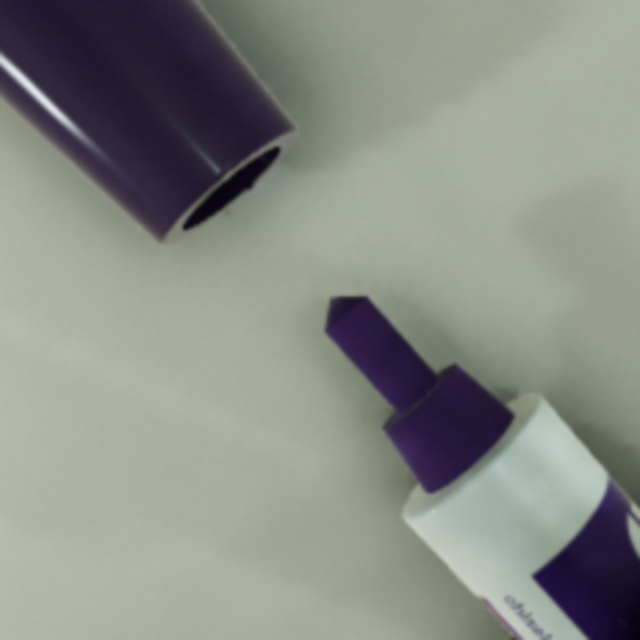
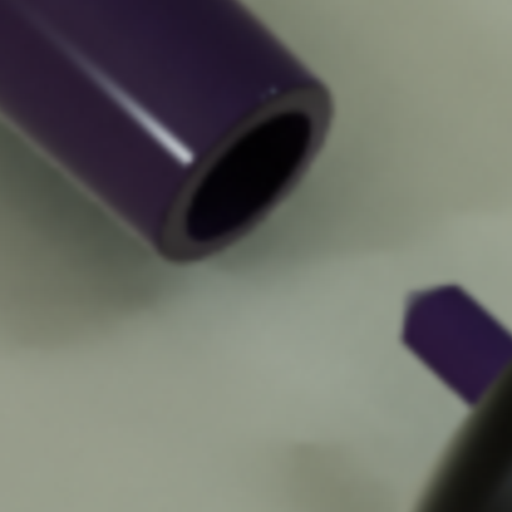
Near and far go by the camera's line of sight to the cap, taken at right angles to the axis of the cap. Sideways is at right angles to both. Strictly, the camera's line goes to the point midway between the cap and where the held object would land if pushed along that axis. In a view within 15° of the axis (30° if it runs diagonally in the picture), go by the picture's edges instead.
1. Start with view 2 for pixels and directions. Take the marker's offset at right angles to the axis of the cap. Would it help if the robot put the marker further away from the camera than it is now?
Yes
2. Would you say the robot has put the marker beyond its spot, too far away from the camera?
No
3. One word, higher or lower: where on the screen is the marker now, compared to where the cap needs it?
higher
